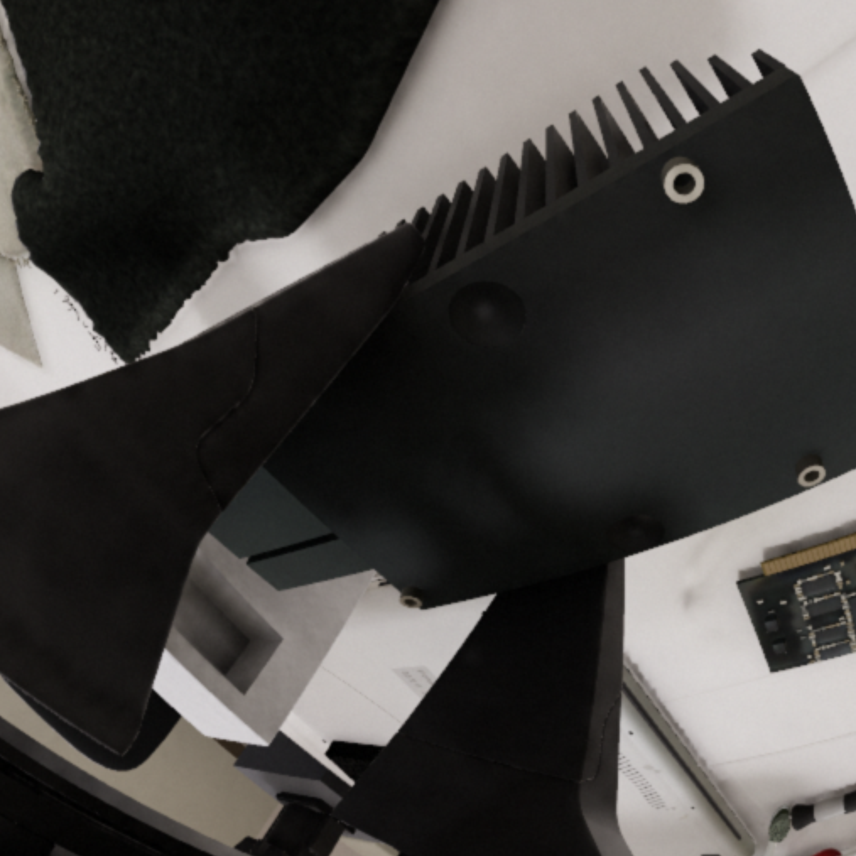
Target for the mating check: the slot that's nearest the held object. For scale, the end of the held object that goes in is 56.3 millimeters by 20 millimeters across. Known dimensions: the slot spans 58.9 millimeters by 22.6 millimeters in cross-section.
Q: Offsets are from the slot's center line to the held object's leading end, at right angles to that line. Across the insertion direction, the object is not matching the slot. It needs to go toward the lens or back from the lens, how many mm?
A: Back from the lens, 4.1 mm.
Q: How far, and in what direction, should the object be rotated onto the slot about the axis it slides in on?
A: 10 degrees clockwise
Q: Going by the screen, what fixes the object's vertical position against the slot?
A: Bring it lower
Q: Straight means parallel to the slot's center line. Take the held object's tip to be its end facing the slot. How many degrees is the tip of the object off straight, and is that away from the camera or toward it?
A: 5°, toward the camera
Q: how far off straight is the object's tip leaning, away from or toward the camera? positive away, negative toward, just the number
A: -5°
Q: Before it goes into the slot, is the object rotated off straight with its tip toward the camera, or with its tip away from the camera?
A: It's rotated with its tip toward the camera.
